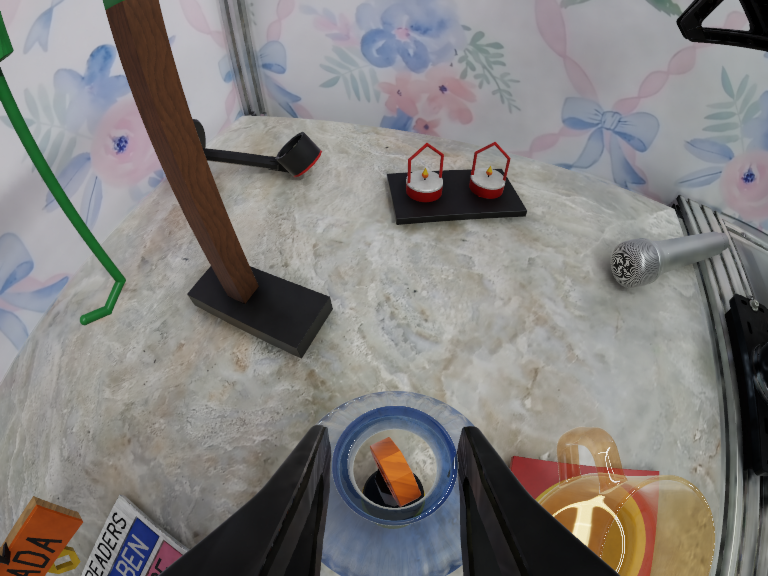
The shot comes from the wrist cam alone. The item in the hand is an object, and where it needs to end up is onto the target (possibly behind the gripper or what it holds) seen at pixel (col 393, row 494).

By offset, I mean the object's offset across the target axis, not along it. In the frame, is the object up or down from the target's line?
It's up from the line in the frame.
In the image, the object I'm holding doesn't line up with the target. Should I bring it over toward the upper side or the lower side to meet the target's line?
lower
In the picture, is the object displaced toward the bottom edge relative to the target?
No
